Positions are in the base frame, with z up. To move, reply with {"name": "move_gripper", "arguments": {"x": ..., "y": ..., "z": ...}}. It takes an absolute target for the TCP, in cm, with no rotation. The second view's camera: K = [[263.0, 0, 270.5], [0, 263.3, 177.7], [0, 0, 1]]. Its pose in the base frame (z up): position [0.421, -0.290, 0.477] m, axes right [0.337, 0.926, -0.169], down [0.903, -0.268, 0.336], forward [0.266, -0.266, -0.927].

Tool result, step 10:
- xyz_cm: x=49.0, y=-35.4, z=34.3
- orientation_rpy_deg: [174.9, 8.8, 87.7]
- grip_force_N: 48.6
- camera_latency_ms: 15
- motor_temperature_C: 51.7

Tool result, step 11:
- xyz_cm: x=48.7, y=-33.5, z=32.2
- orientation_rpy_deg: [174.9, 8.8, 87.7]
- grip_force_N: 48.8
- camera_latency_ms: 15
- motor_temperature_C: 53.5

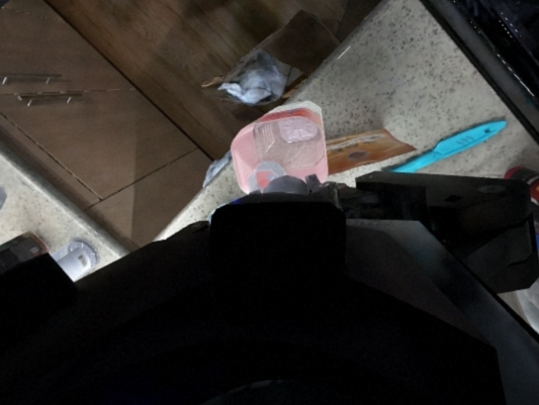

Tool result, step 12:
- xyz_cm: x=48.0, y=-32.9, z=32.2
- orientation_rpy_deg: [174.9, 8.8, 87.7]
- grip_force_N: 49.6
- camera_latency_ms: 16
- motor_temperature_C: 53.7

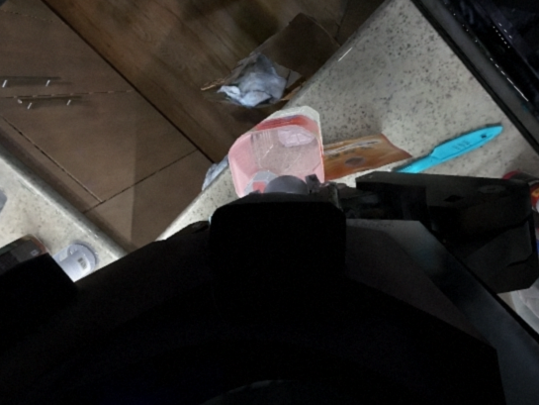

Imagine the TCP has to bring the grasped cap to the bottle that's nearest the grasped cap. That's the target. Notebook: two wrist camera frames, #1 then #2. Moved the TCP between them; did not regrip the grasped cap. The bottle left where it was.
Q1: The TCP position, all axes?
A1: x=48.0, y=-32.9, z=32.2
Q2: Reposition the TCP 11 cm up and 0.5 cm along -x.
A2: {"name": "move_gripper", "arguments": {"x": 47.5, "y": -32.9, "z": 43.2}}
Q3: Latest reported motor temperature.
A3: 53.7 C
